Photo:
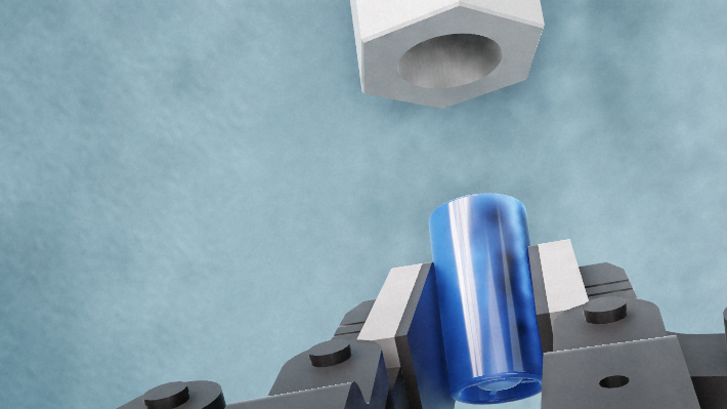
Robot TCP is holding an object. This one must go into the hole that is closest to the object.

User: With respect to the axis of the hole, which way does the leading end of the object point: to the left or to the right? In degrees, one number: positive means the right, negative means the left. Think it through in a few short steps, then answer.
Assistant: Leading end at (477,216)
30 mm back along its center line: (500,390)
If it were straight, that would be at (505,394)
The difference has a component of 4.6 px to the left
At about 6.44 px/mm, that's 4.6 / 6.44 = 0.7 mm
Its back end leans asin(0.7 / 30) = 1° that way, so its leading end points to the right
Answer: 1

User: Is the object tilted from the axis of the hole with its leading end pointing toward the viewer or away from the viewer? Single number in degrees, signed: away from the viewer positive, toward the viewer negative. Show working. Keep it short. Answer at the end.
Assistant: If it were straight, the object would be seen about 70° from end-on
It's seen about 64° from end-on
Its back end leans 70 - 64 = 6° toward the viewer, so its leading end points away from the viewer
Answer: 6

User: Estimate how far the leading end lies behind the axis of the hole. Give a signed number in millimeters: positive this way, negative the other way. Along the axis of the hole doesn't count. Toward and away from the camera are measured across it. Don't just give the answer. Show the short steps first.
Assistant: Leading end at (477,216), hole at (450,62)
Gap along the axis ≈ 31.4 mm
Pushed straight in, it lands at (450,47)
Its miss has a component of 14.3 px toward the viewer
Scale that way ≈ 2.86 px/mm
Offset = 14.3 / 2.86 = 5.0 mm
Answer: -5.0

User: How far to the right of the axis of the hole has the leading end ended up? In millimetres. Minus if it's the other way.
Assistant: 0.4
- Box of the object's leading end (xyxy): [428, 192, 525, 237]
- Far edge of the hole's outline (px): (454,87)
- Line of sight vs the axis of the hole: 61°
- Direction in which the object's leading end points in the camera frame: [-0.11, -0.92, 0.37]
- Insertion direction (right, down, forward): [-0.14, -0.96, 0.26]
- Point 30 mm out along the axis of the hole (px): (474,218)
